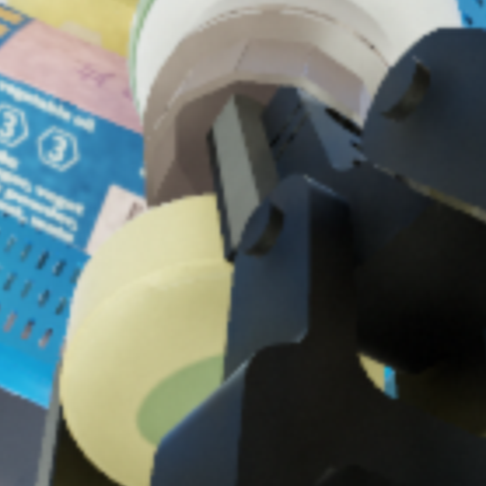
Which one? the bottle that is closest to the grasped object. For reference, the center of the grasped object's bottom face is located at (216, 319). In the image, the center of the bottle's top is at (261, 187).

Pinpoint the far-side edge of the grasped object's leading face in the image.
(188, 424)
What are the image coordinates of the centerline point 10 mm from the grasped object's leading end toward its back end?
(221, 364)
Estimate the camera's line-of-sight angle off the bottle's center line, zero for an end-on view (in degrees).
29°
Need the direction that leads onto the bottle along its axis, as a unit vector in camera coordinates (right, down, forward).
[0.17, -0.52, 0.84]
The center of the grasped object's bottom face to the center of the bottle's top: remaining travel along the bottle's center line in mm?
10.7 mm
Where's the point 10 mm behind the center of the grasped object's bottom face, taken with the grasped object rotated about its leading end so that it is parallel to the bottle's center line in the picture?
(203, 365)
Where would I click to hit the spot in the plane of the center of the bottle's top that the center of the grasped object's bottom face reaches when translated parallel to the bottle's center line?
(229, 277)
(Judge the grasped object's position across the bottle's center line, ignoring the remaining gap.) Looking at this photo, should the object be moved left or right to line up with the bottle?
It should be moved right.
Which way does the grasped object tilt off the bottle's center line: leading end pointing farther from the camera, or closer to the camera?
farther
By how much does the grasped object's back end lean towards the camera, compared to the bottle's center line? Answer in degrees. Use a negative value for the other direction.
4
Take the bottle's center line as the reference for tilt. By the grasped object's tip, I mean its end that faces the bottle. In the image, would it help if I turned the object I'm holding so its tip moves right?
Yes
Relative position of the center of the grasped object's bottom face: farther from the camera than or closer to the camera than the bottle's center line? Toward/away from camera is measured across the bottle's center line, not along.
farther
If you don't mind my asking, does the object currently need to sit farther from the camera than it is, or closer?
closer
